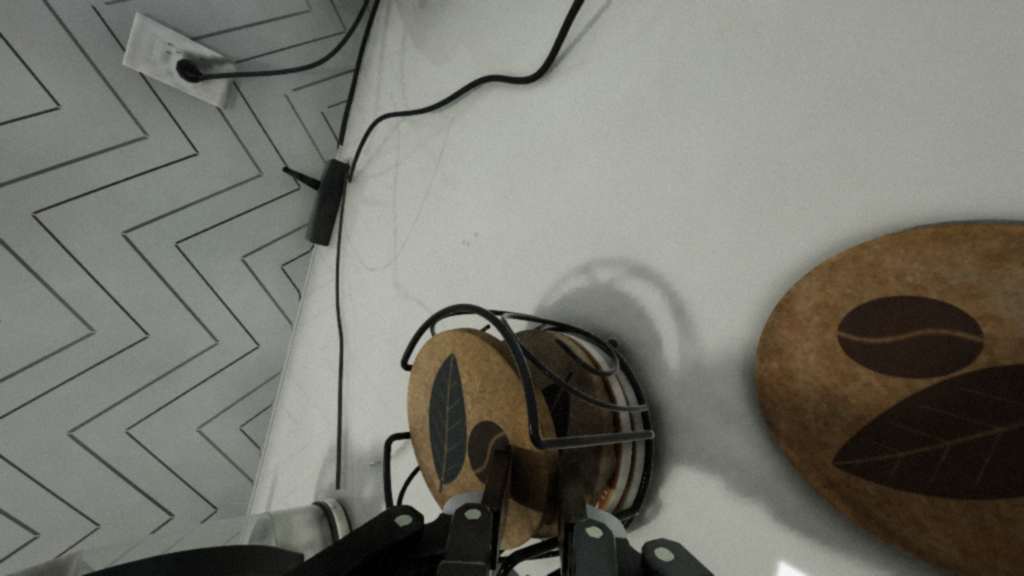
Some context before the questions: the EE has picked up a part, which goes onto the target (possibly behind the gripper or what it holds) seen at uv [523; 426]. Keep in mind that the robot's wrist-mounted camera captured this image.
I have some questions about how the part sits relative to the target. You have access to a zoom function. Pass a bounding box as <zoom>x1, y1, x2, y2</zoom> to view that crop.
<zoom>320, 220, 670, 570</zoom>
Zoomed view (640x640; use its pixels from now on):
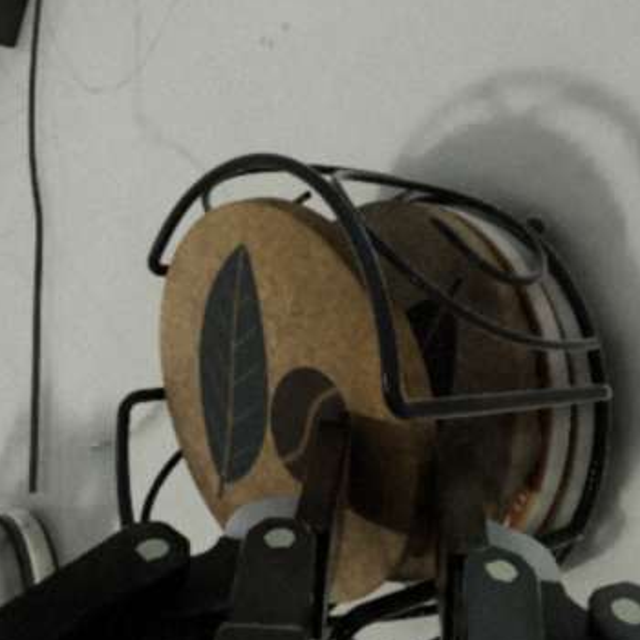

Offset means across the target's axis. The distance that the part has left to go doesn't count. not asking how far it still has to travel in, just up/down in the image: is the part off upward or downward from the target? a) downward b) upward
a

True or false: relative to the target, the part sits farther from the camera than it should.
True

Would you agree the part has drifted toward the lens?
No

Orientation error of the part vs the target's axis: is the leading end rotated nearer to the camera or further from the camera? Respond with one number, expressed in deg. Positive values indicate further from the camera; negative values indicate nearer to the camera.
+1.6

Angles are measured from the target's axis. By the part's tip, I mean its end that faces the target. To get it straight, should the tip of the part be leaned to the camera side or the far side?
Lean it 1.6° to the camera side.

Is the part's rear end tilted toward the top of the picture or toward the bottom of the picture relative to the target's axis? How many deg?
down, 16.5°

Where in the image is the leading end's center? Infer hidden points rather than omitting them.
(287, 385)

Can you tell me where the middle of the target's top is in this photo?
(371, 377)

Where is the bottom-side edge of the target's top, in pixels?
(381, 584)

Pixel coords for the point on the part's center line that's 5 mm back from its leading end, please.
(272, 391)

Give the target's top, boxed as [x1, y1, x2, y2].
[269, 199, 518, 580]

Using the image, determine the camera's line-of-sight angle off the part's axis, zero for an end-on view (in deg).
53.6°

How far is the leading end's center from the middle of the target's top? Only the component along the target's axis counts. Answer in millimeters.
26 mm

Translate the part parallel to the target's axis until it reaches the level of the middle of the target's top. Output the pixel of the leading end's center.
(361, 382)
